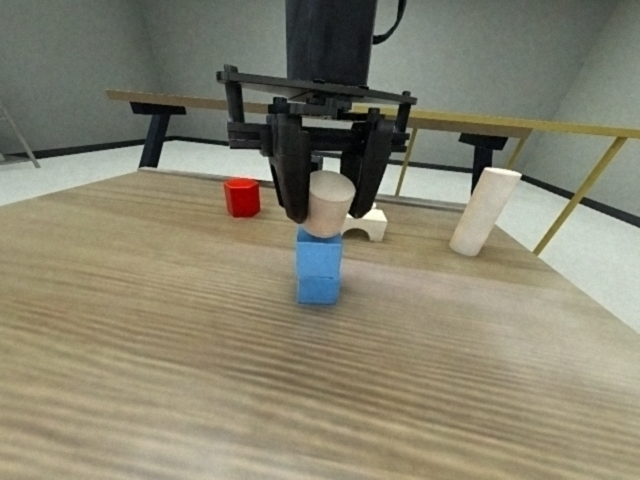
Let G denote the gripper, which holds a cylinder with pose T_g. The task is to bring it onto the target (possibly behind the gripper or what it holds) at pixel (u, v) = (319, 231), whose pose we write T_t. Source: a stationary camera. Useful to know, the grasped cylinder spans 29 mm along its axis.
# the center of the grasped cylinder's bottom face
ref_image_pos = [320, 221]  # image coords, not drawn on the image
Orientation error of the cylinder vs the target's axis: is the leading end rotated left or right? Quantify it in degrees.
left, 7.1 degrees
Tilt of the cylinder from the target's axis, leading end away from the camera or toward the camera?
away
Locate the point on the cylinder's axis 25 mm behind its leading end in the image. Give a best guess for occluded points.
[329, 190]
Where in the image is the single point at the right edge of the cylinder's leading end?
[342, 225]
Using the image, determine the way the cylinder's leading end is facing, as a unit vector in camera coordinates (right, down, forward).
[-0.18, 0.64, 0.75]
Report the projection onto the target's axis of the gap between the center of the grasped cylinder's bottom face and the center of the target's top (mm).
7.6 mm
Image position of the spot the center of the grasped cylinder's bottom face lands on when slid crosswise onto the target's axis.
[320, 221]
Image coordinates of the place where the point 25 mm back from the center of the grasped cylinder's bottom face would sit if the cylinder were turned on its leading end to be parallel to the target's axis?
[324, 184]
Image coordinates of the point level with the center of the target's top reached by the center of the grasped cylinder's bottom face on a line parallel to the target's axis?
[320, 231]
